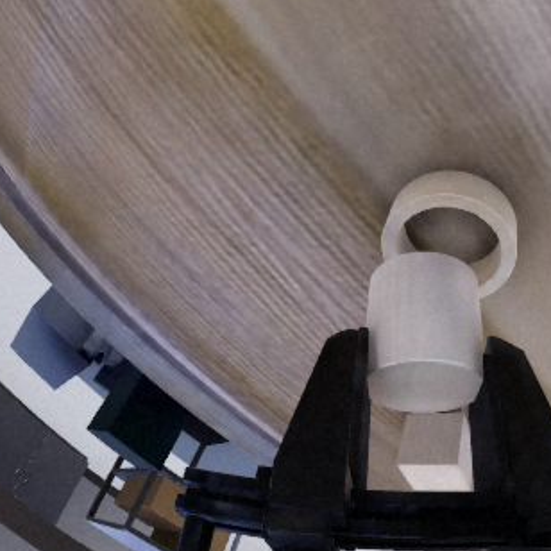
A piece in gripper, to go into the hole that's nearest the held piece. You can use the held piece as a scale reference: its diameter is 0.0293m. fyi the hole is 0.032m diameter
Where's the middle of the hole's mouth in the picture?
(447, 253)

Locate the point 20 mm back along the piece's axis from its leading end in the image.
(423, 350)

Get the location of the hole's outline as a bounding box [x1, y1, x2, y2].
[395, 208, 502, 293]

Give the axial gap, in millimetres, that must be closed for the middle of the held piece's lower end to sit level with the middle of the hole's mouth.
18.6 mm

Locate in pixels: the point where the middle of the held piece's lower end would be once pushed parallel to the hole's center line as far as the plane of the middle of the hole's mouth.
(433, 246)

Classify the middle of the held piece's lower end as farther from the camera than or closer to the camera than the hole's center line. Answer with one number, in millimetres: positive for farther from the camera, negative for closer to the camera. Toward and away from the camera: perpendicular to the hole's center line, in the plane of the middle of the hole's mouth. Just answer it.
-1.5

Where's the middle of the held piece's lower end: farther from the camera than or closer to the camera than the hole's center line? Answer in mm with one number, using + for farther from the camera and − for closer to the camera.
-1.5

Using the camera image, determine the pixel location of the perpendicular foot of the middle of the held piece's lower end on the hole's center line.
(440, 294)

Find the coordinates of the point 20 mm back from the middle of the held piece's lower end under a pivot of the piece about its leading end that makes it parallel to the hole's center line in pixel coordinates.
(411, 341)

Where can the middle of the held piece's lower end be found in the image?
(423, 287)

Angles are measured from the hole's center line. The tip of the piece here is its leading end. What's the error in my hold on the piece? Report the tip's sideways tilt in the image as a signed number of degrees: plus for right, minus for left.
-10°

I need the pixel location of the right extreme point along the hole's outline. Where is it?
(500, 264)

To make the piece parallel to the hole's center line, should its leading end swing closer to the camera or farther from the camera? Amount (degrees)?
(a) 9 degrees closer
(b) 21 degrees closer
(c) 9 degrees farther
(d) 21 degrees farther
c

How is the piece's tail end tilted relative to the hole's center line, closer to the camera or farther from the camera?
Farther

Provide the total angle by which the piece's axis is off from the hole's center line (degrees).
14
